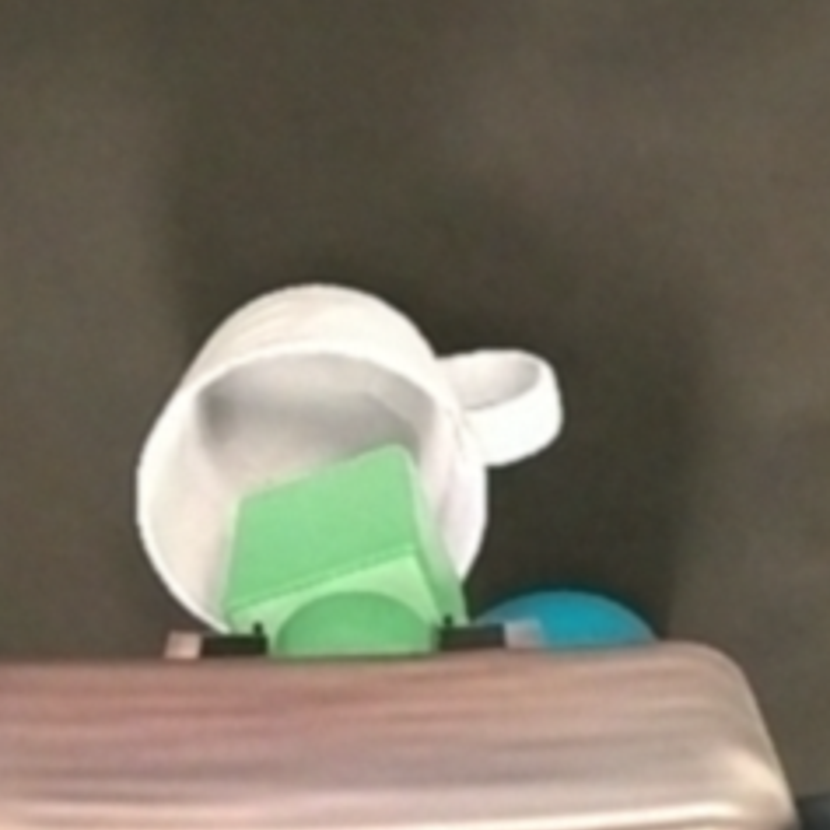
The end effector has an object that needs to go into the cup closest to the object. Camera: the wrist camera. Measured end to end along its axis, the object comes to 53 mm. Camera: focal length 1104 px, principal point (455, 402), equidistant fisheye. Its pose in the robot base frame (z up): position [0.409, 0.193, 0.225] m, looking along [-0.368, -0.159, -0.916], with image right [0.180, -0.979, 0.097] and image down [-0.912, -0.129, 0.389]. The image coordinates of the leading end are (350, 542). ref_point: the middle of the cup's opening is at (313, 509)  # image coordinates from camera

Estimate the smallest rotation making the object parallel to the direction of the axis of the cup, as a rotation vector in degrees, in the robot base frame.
[0, 0, 0]

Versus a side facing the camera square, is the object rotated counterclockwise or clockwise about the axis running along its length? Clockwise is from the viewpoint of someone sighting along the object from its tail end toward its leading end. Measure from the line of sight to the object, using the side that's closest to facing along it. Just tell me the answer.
counterclockwise

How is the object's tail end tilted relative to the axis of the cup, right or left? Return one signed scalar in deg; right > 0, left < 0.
0.2

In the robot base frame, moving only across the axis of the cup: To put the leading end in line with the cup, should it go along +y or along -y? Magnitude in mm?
+y, 7.4 mm

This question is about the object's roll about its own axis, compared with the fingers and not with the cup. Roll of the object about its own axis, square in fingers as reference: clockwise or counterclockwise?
counterclockwise

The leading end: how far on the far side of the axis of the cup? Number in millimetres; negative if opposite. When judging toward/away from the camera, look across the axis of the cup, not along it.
6.0

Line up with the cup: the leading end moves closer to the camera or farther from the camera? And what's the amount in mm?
closer, 6.0 mm
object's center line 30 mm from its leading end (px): (354, 640)
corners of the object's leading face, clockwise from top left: (234, 497), (404, 438), (462, 583), (302, 635)
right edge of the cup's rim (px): (481, 510)
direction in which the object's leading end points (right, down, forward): [-0.10, -0.40, 0.91]
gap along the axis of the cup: 0.8 mm
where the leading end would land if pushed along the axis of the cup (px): (350, 539)
